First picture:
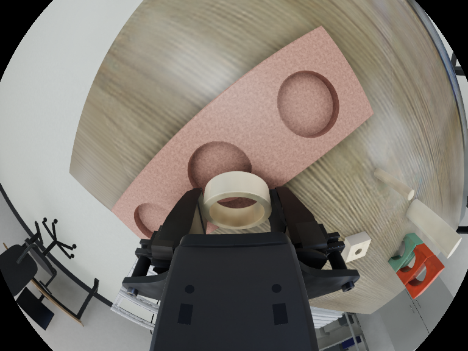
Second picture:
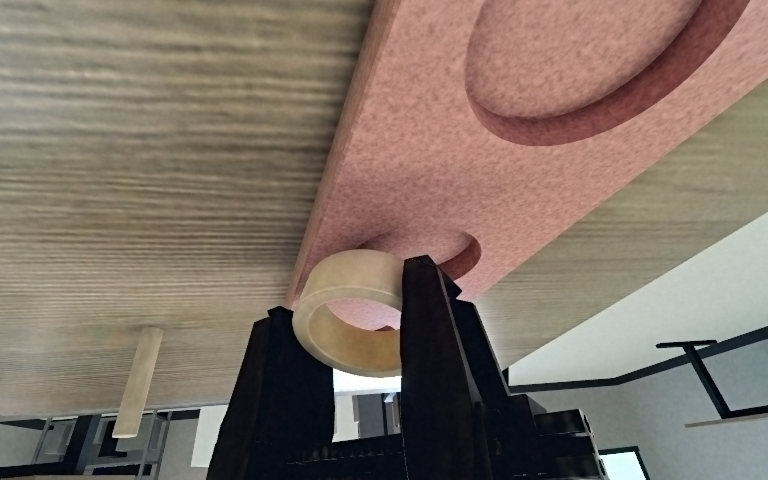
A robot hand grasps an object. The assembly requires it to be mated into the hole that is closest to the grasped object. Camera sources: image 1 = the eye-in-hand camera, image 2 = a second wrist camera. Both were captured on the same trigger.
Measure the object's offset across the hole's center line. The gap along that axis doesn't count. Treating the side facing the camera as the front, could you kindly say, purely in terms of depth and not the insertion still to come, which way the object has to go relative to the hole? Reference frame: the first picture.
Toward the front

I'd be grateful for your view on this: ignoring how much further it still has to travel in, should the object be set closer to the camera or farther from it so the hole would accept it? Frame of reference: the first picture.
closer

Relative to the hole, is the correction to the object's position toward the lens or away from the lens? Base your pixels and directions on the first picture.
Toward the lens

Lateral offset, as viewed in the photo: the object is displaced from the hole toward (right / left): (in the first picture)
Right

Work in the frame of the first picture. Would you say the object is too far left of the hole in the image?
No

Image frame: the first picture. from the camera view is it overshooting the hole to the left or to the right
to the right

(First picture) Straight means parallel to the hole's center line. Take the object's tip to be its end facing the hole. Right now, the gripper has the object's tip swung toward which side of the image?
Left

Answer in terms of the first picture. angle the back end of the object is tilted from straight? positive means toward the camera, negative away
-22°
